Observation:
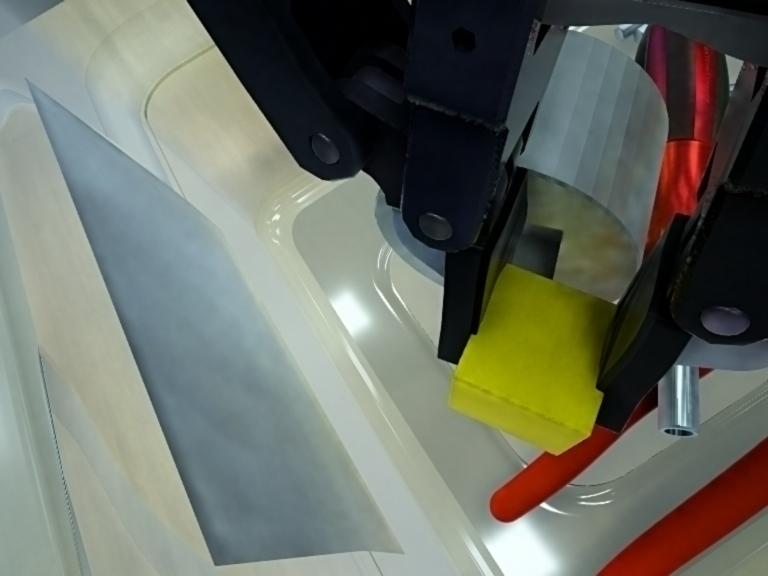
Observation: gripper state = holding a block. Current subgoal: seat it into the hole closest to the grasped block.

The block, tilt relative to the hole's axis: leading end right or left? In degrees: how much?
right, 5°

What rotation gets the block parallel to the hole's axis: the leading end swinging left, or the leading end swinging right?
left

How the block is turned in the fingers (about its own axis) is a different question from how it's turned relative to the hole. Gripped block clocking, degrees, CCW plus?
-4°

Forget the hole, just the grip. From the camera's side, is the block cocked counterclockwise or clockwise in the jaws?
clockwise

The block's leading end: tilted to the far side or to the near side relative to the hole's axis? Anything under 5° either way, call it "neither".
neither

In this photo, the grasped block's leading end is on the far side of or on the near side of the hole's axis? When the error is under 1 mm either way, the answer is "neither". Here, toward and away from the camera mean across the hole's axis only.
neither

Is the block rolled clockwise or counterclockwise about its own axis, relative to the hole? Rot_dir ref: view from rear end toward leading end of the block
clockwise

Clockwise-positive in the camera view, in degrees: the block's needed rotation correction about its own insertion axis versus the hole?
-7°

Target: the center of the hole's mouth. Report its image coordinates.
(496, 250)

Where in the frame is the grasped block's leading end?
(551, 309)

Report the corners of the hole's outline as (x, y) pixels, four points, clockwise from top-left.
(436, 204), (563, 230), (550, 292), (444, 266)

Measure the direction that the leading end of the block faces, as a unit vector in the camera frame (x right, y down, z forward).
[0.43, -0.83, 0.34]

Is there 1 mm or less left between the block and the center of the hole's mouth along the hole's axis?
no

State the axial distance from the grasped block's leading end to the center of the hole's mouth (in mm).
10.5 mm

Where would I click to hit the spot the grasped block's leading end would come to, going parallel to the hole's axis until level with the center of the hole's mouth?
(563, 267)

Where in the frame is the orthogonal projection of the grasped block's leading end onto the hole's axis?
(483, 291)

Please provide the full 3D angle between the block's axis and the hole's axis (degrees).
5°
